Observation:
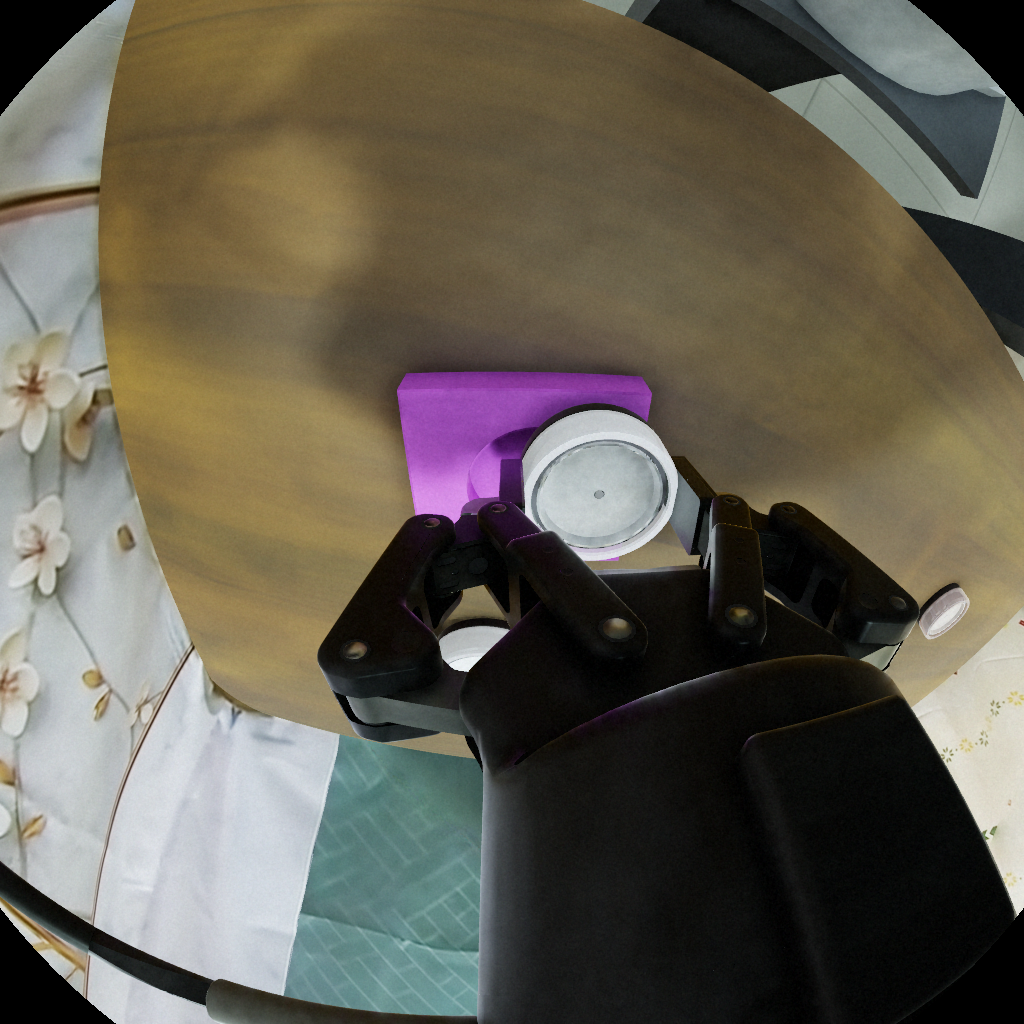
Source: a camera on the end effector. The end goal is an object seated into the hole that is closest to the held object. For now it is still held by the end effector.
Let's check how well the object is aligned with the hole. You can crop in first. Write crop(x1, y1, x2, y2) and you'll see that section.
crop(420, 220, 870, 670)
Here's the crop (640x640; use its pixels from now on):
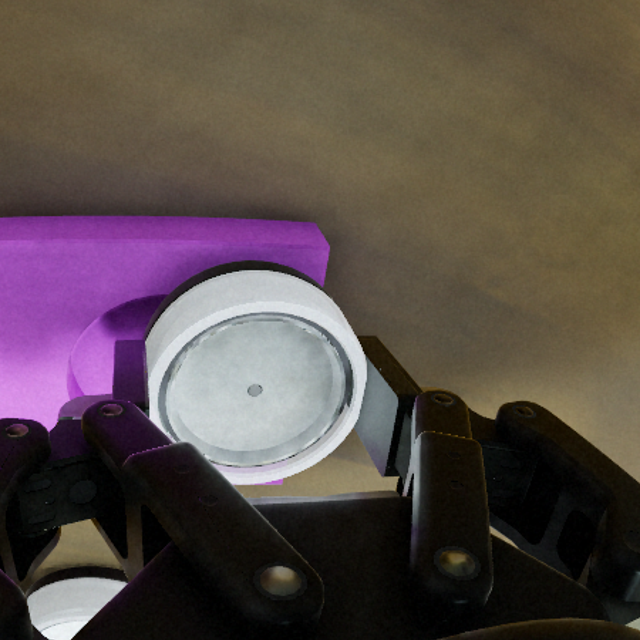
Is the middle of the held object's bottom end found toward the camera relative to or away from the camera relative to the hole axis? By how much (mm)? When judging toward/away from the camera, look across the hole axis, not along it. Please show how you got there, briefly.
Leading end at [244, 353], hole at [167, 383]
Gap along the axis ≈ 6.9 mm
Pushed straight in, it lands at [241, 339]
Its miss has a component of 32.9 px toward the camera
Scale that way ≈ 2.78 px/mm
Offset = 32.9 / 2.78 = 11.8 mm
So: 11.8 mm toward
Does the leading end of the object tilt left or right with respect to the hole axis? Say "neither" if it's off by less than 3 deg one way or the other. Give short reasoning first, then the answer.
Leading end at [244, 353]
20 mm back along its center line: [256, 395]
If it were straight, that would be at [254, 396]
The difference has a component of 2.2 px right
At about 3.89 px/mm, that's 2.2 / 3.89 = 0.6 mm
Its tail end leans asin(0.6 / 20) = 2° that way, so its leading end points left
So: neither
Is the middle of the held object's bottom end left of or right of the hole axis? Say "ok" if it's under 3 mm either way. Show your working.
Leading end at [244, 353], hole at [167, 383]
Gap along the axis ≈ 6.9 mm
Pushed straight in, it lands at [241, 339]
Its miss has a component of 79.1 px right
Scale that way ≈ 3.39 px/mm
Offset = 79.1 / 3.39 = 23.3 mm
So: right
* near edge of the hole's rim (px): [150, 295]
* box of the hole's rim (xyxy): [66, 294, 267, 457]
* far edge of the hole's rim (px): [180, 456]
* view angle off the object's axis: 34 deg
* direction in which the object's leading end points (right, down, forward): [-0.01, -0.62, 0.79]
